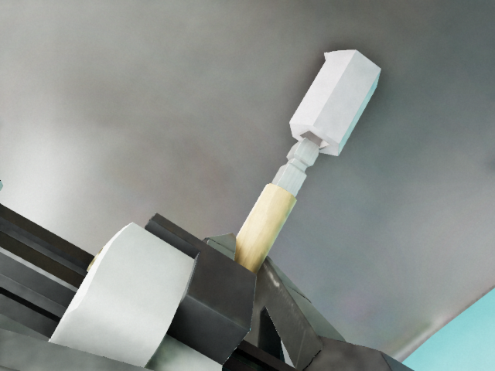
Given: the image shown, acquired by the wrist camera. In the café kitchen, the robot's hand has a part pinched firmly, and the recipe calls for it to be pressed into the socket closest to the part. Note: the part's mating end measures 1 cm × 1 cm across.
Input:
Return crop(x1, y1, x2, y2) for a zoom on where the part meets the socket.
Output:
crop(240, 110, 360, 230)
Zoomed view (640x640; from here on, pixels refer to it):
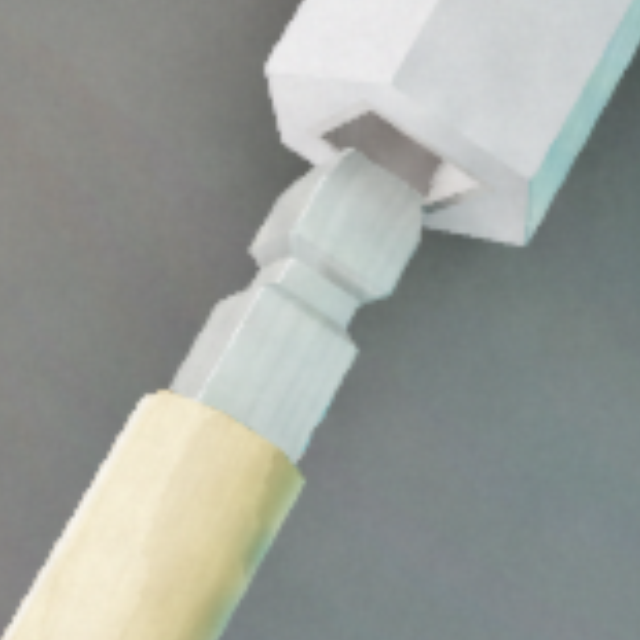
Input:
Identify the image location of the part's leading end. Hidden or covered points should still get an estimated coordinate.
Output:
(369, 179)
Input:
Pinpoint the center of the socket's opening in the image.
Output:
(396, 159)
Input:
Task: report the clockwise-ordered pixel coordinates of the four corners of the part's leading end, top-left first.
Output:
(309, 163), (350, 141), (431, 197), (387, 216)
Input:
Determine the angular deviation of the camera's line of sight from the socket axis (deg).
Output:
68.7
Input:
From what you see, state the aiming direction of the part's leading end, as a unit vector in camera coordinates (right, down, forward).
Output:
[0.50, -0.84, 0.20]
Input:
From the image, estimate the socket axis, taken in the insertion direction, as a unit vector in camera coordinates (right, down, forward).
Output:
[0.51, -0.85, 0.15]
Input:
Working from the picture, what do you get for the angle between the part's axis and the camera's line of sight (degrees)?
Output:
66.8
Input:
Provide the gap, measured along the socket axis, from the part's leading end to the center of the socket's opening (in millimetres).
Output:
1.6
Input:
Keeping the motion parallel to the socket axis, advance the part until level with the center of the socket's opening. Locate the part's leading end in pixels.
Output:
(378, 164)
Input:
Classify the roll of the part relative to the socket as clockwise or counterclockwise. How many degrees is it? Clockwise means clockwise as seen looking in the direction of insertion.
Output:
0.0 deg
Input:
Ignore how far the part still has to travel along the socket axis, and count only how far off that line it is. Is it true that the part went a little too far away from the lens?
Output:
Yes
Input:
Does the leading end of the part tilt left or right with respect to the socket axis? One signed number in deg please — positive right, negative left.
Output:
-0.5
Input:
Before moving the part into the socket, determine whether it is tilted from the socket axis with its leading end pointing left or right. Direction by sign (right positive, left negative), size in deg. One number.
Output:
-0.5
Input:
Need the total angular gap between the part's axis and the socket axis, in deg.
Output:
2.9
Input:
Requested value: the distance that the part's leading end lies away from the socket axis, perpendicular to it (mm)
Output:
3.2
